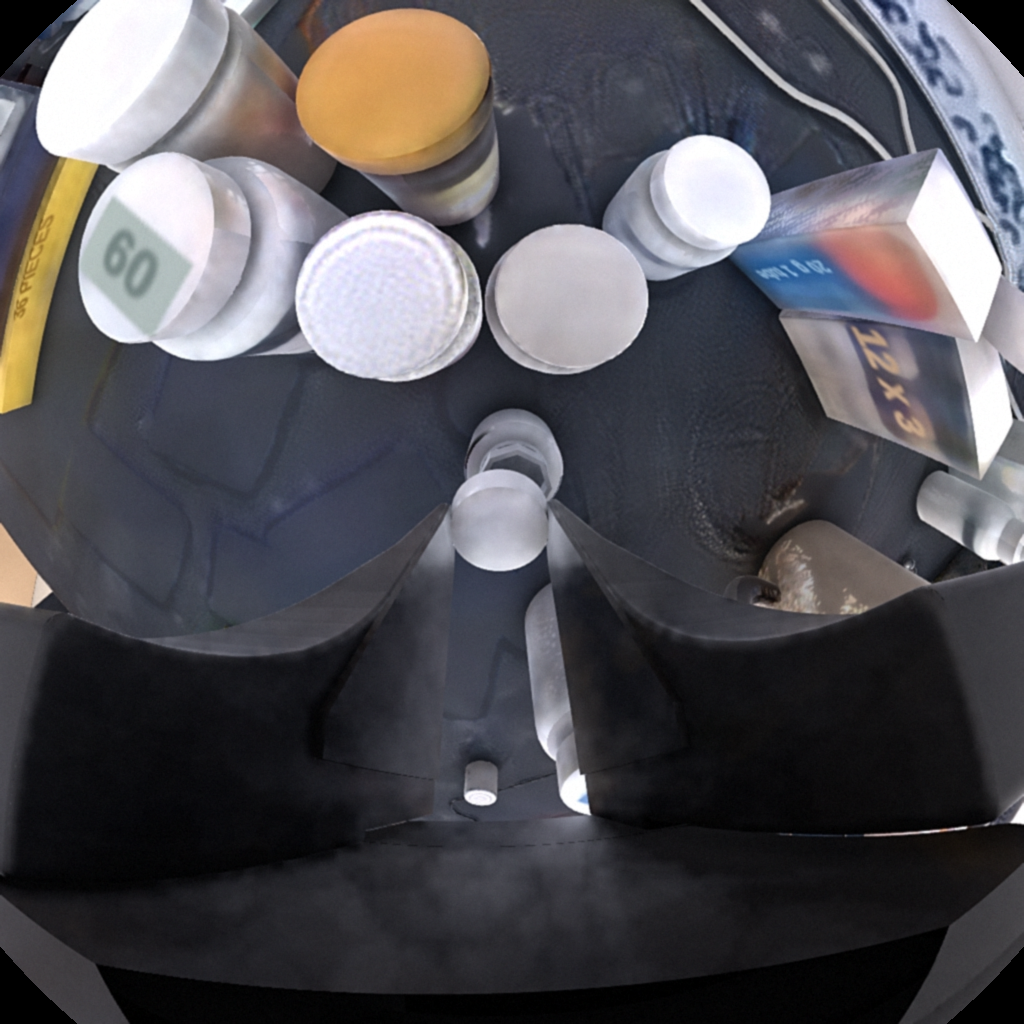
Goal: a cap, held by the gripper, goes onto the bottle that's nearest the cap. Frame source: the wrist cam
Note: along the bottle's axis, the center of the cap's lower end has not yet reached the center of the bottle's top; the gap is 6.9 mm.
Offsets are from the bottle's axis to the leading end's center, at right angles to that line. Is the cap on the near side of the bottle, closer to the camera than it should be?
No
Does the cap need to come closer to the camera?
Yes.
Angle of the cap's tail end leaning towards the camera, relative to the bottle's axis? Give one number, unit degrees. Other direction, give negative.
-8
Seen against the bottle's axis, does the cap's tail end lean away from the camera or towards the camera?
away
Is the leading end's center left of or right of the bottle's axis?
left
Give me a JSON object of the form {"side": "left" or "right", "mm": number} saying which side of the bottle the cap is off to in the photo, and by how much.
{"side": "left", "mm": 4.6}
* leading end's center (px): [499, 510]
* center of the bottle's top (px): [514, 486]
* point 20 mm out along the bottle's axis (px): [517, 512]
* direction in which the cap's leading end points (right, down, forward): [-0.03, -0.51, 0.86]
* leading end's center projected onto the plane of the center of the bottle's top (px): [499, 501]
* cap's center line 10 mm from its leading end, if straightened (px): [499, 525]
